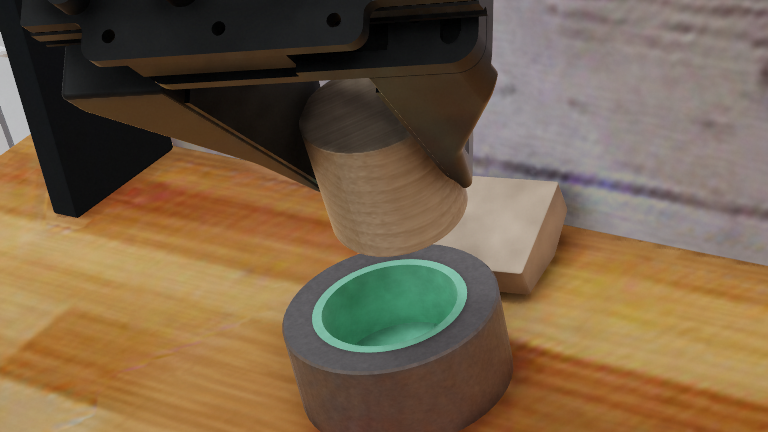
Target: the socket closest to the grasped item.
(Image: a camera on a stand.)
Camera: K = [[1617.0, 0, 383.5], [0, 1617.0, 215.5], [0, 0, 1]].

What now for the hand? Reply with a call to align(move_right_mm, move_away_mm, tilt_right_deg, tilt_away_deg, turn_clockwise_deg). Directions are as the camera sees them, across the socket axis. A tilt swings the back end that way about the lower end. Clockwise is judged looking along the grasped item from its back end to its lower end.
align(-7.3, 11.1, 3, 9, 0)

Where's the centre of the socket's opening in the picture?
[389, 304]

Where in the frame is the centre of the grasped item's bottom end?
[399, 210]

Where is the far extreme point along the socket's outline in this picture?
[381, 267]

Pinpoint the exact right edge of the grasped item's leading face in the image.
[466, 191]

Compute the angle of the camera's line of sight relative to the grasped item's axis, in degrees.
51°

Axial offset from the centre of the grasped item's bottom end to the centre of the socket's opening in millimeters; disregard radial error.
30.9 mm

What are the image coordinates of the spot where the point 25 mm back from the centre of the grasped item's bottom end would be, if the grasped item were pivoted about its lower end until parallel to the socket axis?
[376, 111]

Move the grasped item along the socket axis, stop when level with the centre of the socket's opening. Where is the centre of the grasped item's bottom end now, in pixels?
[425, 322]

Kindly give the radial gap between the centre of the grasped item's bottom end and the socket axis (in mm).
13.3 mm
